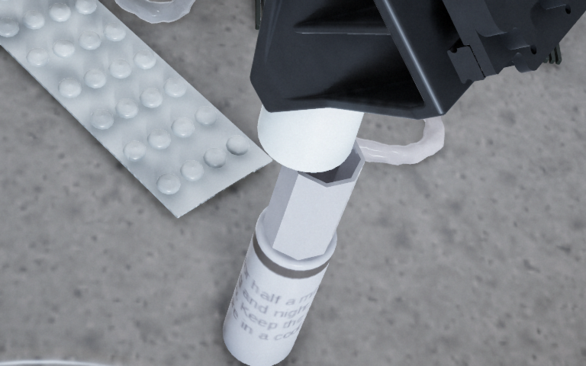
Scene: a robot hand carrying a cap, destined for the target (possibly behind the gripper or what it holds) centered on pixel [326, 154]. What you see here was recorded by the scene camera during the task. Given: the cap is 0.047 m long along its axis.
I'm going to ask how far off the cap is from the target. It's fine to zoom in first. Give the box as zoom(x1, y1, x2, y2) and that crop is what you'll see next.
zoom(200, 20, 440, 260)
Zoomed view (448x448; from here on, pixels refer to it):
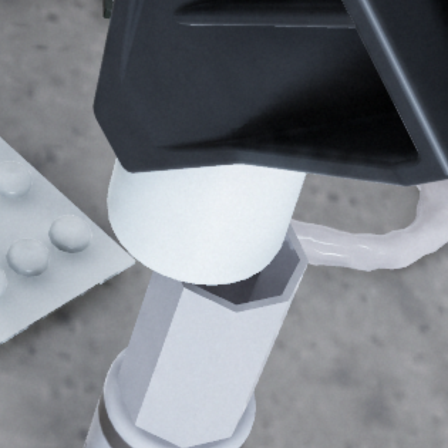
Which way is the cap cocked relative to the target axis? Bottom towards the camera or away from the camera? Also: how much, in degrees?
Towards, 6.3 degrees
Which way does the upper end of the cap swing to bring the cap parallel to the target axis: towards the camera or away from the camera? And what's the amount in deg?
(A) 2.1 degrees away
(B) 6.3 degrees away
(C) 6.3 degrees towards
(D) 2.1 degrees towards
C
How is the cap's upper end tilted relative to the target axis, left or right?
Left
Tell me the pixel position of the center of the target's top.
(236, 251)
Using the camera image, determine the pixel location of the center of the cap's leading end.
(193, 223)
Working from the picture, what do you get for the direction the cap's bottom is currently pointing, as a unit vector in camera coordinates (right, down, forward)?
[-0.19, 0.65, 0.73]
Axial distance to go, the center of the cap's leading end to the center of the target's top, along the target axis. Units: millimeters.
4.0 mm
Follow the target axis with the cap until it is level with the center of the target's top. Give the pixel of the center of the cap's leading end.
(188, 237)
